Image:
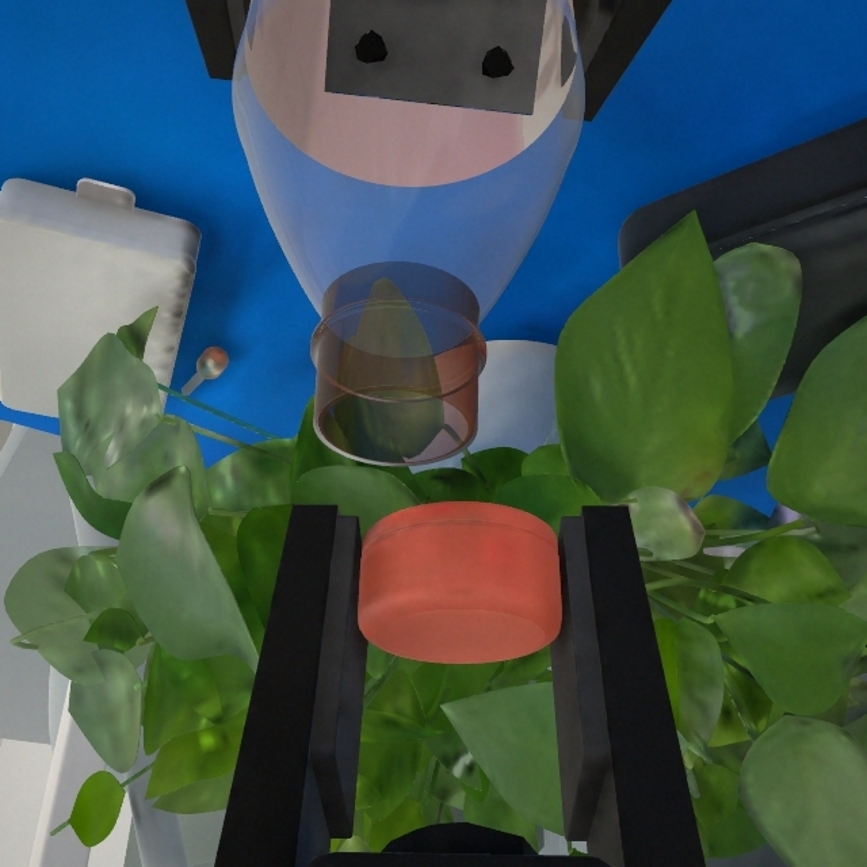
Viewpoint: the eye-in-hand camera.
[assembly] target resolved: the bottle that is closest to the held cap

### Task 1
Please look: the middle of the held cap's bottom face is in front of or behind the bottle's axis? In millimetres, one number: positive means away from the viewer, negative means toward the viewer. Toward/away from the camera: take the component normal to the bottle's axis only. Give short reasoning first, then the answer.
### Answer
Leading end at (459, 542), bottle at (395, 429)
Gap along the axis ≈ 15.5 mm
Pushed straight on, it lands at (460, 453)
Its miss has a component of 22.1 px away from the viewer
Scale that way ≈ 3.11 px/mm
Offset = 22.1 / 3.11 = 7.1 mm
=> 7.1
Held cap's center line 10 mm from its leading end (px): (460, 605)
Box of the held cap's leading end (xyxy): [363, 499, 557, 578]
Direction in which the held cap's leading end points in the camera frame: [0.01, -0.86, 0.51]
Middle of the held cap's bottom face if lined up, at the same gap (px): (390, 521)
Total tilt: 1°
